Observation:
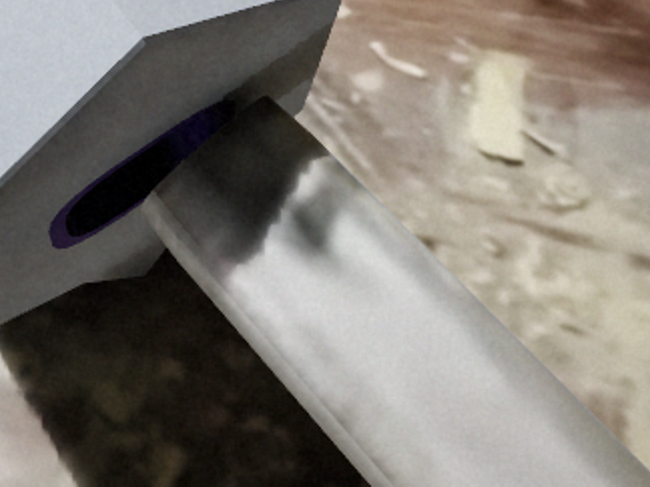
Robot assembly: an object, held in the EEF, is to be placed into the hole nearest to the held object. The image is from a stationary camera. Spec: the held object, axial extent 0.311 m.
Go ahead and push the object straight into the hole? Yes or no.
No. Swing the object's rear end 4° to the left and 8° toward the viewer, pivoting on its leading end. Shift the object 9 mm to the left. Then guide it straight in.

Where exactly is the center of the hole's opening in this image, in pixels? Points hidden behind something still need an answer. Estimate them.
(145, 175)

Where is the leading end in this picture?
(201, 150)

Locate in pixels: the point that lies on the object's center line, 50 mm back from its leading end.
(473, 439)

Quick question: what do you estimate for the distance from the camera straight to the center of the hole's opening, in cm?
13.4 cm

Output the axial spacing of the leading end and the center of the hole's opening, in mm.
2 mm

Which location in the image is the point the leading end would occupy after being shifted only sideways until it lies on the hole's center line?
(154, 187)

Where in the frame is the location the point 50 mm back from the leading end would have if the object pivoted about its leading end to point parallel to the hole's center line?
(459, 466)
